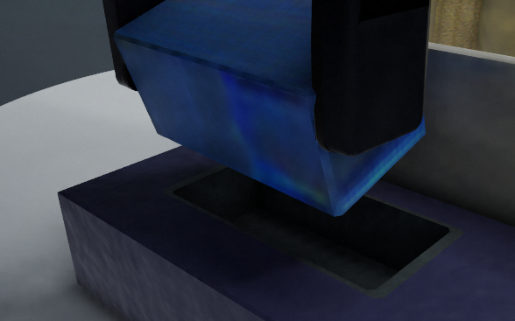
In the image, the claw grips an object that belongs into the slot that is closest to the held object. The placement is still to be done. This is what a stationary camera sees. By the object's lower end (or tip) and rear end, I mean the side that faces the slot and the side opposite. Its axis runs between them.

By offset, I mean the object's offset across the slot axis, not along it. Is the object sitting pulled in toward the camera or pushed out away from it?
Pushed out away from the camera, 6 mm.

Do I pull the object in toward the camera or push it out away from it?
Pull it in toward the camera, 6 mm.

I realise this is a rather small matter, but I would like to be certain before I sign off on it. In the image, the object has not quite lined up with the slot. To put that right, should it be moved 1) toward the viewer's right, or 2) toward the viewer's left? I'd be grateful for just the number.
1

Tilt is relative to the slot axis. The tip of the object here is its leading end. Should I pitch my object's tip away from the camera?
No.

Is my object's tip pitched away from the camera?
Yes.

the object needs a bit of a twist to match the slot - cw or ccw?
ccw

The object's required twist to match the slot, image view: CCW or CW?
CCW

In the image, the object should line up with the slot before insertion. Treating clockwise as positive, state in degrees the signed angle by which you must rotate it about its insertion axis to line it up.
-2°

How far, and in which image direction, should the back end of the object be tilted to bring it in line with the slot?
12° to the right

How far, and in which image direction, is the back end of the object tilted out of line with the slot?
12° to the left

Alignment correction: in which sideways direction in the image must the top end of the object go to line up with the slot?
Right
